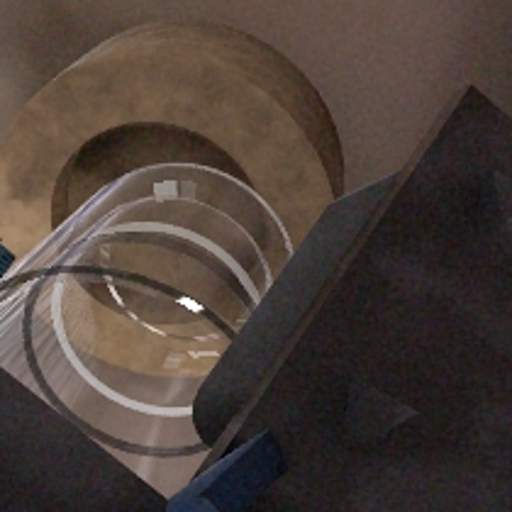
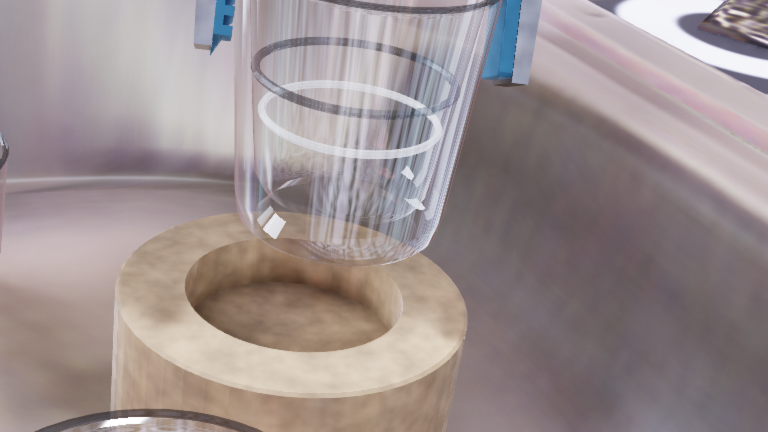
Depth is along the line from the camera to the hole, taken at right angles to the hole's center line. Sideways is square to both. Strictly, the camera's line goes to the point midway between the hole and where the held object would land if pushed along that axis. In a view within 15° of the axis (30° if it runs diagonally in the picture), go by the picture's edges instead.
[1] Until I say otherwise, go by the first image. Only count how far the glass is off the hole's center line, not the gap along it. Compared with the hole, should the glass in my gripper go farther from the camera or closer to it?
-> It should go farther from the camera.
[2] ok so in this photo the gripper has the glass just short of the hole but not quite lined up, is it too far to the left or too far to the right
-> too far to the right
